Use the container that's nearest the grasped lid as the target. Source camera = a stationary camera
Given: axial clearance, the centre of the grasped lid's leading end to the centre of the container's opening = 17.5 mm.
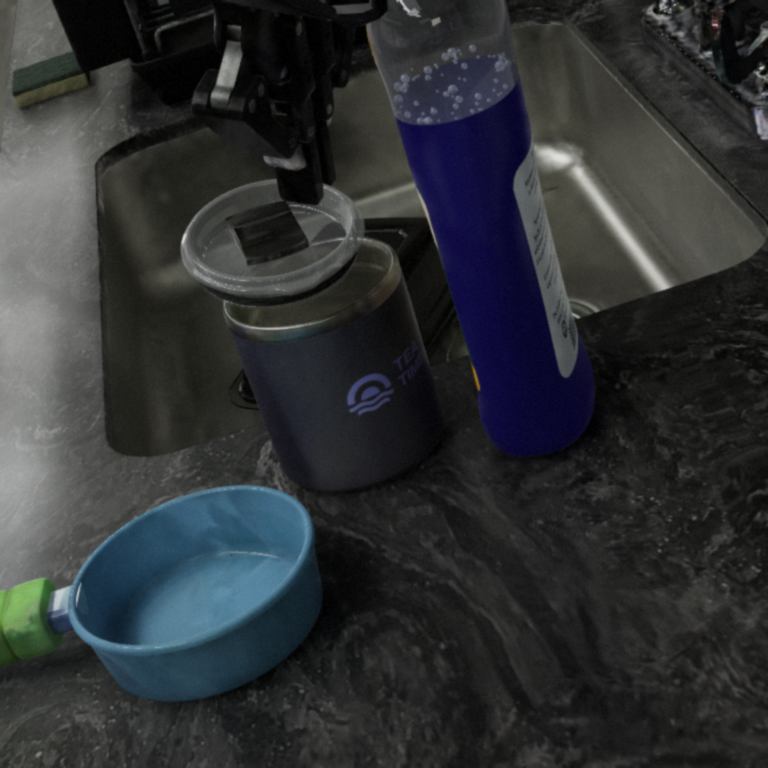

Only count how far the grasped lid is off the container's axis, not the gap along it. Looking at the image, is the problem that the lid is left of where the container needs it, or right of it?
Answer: It's left of it.
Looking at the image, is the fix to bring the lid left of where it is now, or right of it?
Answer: The fix is to bring it right.
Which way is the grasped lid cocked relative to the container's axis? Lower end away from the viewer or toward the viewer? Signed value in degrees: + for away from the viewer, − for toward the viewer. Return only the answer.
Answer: 12
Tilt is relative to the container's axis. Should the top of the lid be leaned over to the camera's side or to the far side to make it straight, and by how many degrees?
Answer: To the far side, 12 degrees.
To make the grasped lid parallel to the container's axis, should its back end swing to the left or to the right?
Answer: left
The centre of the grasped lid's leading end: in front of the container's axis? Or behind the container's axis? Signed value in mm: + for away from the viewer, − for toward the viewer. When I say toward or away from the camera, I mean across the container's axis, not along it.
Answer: -3
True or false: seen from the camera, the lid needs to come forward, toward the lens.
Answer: False
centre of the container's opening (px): (308, 280)
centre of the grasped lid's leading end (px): (277, 259)
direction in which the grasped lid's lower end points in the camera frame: [0.12, 0.75, 0.65]
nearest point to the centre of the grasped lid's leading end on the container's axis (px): (298, 249)
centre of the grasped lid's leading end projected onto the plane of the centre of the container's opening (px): (287, 290)
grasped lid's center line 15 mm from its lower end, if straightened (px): (267, 232)
